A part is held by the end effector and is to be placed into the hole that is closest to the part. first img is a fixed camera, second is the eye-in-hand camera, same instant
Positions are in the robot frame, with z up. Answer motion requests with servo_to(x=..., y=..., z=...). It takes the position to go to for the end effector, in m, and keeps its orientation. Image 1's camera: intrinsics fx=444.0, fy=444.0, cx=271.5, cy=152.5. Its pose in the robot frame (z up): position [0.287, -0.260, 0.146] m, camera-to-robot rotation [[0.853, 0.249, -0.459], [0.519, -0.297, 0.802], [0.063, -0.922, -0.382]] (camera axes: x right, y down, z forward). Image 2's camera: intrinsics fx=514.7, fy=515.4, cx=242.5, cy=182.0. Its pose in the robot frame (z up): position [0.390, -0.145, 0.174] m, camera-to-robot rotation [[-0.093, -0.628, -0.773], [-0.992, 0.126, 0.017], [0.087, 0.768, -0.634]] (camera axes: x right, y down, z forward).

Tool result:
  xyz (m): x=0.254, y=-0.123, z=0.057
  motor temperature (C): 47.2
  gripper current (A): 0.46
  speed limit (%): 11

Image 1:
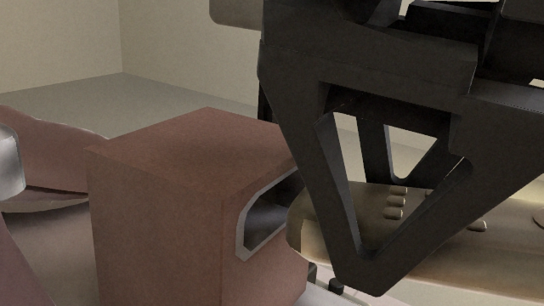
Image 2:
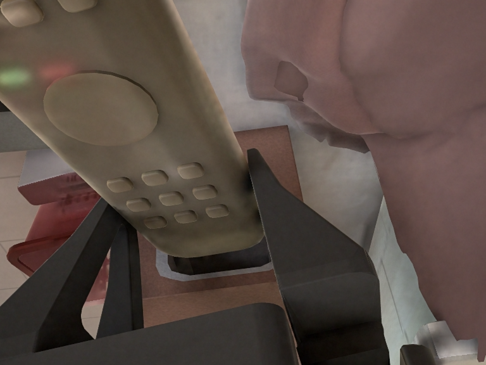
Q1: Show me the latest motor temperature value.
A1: 47.2 C
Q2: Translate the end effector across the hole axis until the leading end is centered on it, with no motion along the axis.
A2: servo_to(x=0.254, y=-0.124, z=0.057)
